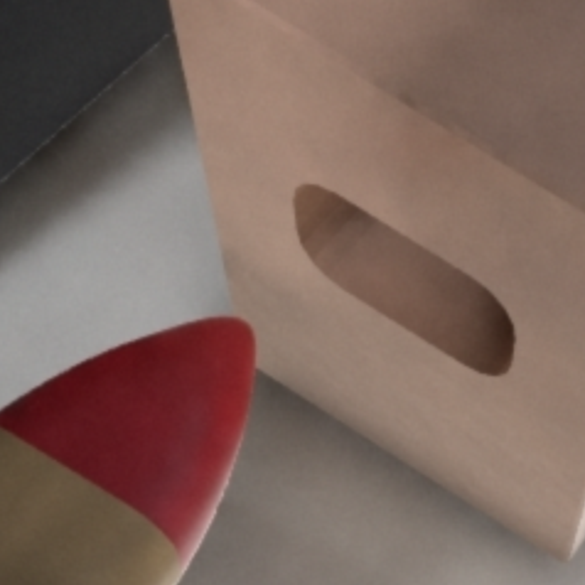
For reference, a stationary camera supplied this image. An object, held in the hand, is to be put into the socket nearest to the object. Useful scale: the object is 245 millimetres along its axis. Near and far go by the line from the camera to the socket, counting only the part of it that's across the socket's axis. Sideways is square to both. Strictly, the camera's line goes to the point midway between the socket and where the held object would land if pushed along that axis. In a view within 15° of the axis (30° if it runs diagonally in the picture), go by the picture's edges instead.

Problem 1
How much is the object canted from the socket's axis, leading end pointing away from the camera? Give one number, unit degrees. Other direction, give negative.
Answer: 5

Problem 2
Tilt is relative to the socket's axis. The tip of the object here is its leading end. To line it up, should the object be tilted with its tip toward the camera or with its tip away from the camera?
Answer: Tilt it 5° with its tip toward the camera.

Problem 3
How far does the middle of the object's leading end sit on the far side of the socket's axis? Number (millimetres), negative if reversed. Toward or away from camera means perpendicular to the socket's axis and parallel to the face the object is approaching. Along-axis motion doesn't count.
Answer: -0.4

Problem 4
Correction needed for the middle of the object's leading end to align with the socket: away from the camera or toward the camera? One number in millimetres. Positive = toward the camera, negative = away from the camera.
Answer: -0.4
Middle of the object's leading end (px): [242, 326]
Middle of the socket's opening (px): [403, 283]
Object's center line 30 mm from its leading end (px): [44, 542]
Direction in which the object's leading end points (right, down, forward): [0.47, -0.70, 0.54]
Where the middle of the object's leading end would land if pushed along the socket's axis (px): [336, 224]
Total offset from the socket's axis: 9.7 mm
